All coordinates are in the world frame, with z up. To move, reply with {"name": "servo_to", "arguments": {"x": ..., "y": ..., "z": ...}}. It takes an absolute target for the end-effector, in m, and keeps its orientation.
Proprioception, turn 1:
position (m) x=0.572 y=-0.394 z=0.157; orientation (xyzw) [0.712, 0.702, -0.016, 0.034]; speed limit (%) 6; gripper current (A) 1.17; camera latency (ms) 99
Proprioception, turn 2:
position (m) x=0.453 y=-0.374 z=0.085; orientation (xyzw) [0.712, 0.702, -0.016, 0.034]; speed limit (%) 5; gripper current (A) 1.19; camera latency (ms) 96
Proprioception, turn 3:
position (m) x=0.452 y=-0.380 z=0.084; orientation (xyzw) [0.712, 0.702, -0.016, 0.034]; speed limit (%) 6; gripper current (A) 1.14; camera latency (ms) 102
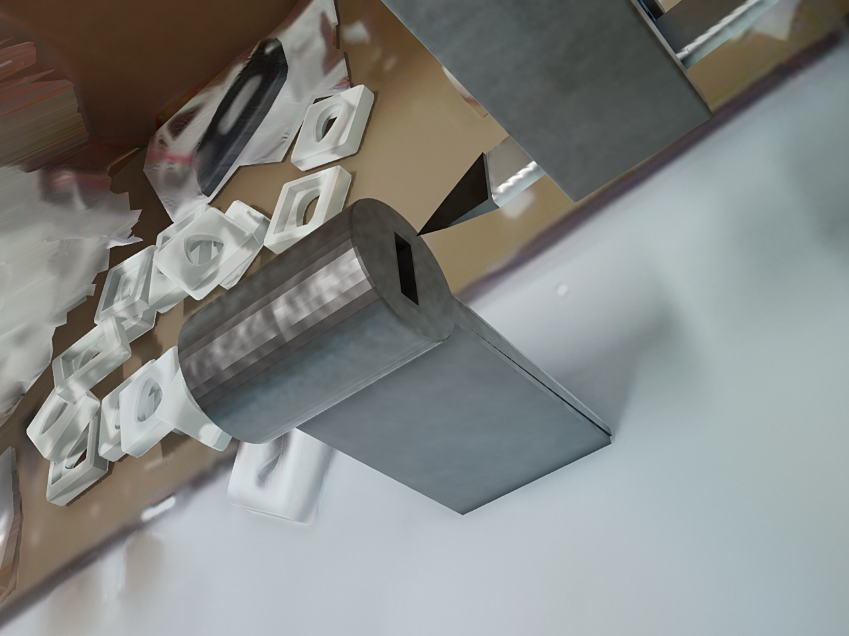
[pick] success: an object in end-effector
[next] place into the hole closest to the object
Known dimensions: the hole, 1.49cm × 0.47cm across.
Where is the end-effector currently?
x=0.452 y=-0.380 z=0.084
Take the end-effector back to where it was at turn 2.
{"name": "servo_to", "arguments": {"x": 0.453, "y": -0.374, "z": 0.085}}
